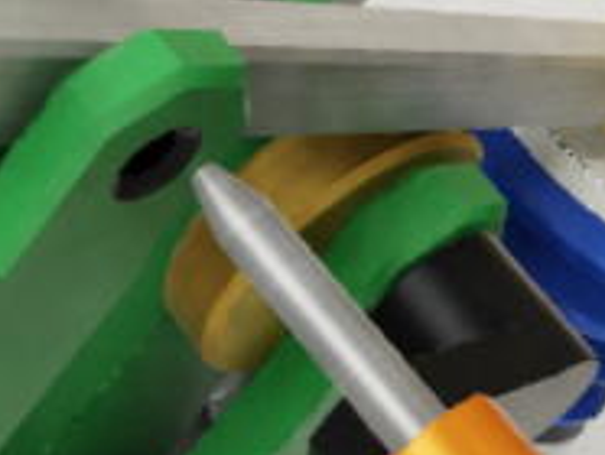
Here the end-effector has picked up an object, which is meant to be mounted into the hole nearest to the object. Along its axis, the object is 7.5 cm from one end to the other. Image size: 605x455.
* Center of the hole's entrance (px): x=156, y=164
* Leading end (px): x=203, y=173
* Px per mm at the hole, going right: 10.3
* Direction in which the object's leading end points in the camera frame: [-0.60, -0.66, 0.45]
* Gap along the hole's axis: 6.1 mm
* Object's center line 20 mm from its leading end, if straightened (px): x=329, y=336
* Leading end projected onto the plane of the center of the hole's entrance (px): x=167, y=126
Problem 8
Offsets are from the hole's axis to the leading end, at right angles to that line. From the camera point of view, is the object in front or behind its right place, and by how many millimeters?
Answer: In front, 5.2 mm
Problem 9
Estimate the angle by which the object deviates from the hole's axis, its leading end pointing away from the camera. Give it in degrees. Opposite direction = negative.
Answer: -1.3
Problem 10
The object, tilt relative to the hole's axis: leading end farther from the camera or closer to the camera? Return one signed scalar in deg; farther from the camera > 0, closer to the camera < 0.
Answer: -1.3
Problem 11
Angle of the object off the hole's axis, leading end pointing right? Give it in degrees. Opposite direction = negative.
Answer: -2.1
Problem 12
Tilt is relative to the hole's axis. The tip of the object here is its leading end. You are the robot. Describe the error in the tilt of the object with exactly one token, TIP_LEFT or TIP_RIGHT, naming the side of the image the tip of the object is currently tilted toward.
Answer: TIP_LEFT
